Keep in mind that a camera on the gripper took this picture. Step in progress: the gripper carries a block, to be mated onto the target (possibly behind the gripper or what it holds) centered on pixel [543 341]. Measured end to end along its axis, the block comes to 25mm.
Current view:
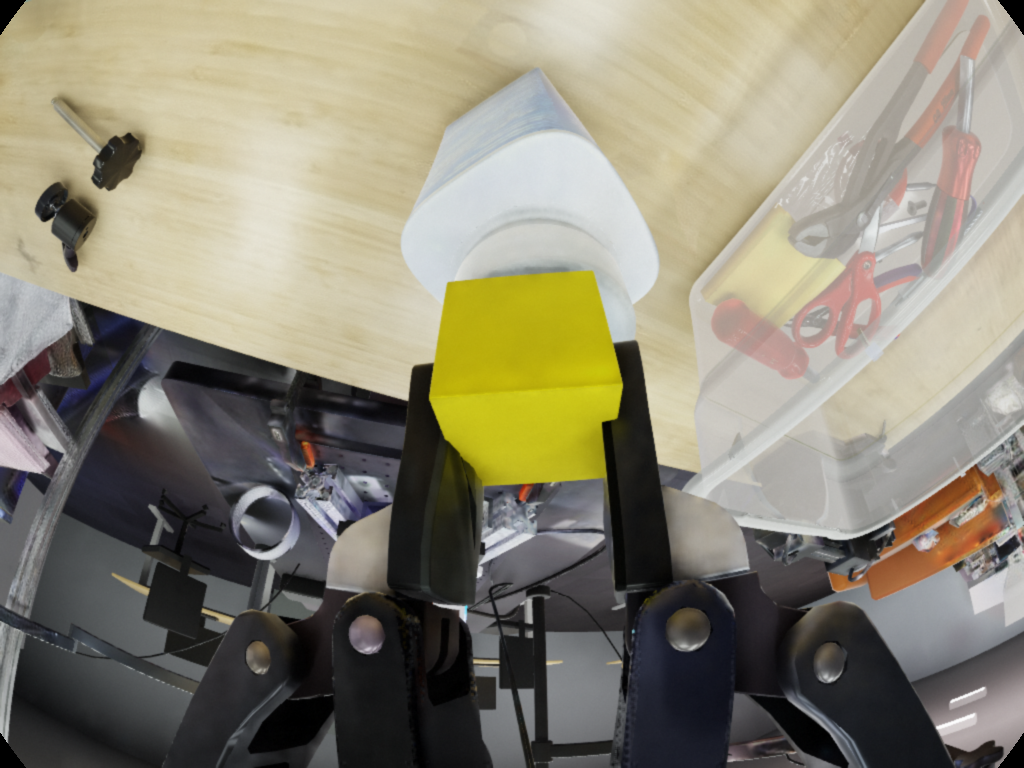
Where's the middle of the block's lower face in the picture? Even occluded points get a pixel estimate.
(525,329)

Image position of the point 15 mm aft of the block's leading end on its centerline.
(528,391)

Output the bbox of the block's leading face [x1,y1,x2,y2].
[446, 268, 593, 378]

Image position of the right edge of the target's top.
(637,336)

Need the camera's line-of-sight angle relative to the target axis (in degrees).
44

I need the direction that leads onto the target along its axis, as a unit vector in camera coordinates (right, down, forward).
[-0.01, -0.75, 0.66]

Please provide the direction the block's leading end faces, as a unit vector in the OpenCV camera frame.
[-0.01, -0.76, 0.65]

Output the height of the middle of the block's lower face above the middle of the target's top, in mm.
4.1

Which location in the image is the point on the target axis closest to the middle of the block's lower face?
(544,355)

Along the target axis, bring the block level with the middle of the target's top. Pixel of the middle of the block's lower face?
(524,315)

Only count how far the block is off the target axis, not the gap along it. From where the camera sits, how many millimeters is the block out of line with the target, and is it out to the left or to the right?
3.3 mm, to the left

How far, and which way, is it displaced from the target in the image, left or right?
3.3 mm left

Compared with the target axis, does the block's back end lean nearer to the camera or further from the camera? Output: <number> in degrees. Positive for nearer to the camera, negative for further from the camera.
0

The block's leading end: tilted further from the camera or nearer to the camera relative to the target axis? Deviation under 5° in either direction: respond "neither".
neither

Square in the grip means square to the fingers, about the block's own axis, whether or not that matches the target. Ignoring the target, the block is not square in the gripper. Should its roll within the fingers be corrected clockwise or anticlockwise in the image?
Anticlockwise

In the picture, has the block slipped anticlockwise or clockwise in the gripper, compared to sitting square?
clockwise

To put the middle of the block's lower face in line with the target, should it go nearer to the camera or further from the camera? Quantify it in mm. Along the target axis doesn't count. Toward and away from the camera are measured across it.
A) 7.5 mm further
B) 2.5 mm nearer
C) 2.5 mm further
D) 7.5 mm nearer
A

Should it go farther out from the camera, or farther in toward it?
Farther out from the camera, 7.5 mm.

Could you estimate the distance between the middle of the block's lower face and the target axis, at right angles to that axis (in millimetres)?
8.2
